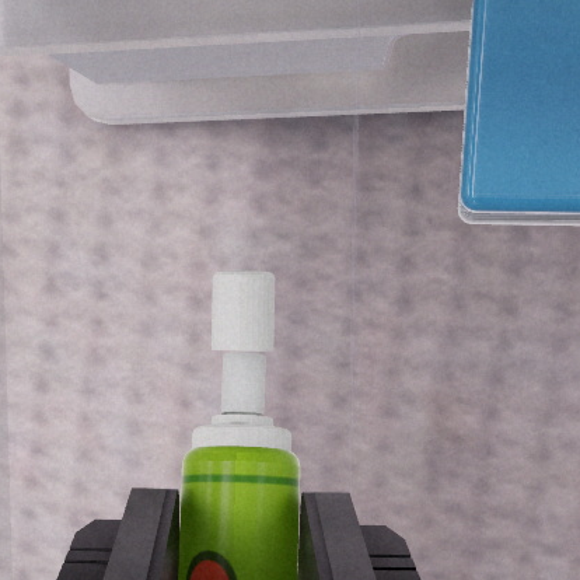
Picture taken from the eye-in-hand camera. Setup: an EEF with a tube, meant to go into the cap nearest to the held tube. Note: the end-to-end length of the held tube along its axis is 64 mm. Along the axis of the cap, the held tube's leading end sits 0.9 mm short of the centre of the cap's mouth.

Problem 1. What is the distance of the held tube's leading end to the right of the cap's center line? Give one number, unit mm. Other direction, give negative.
0
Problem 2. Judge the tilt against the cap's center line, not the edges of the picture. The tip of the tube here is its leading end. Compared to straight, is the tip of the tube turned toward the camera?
No
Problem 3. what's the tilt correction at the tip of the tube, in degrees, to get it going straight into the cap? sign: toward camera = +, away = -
+11°
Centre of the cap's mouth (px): (242, 349)
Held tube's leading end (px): (244, 355)
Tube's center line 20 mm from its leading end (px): (240, 489)
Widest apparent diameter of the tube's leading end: 43 px
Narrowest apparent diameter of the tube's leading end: 7 px
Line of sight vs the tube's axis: 80°
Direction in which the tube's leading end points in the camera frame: [0.03, -1.00, 0.06]
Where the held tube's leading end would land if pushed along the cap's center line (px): (244, 349)
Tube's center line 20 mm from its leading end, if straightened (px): (242, 487)
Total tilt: 12°
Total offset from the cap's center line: 2 mm
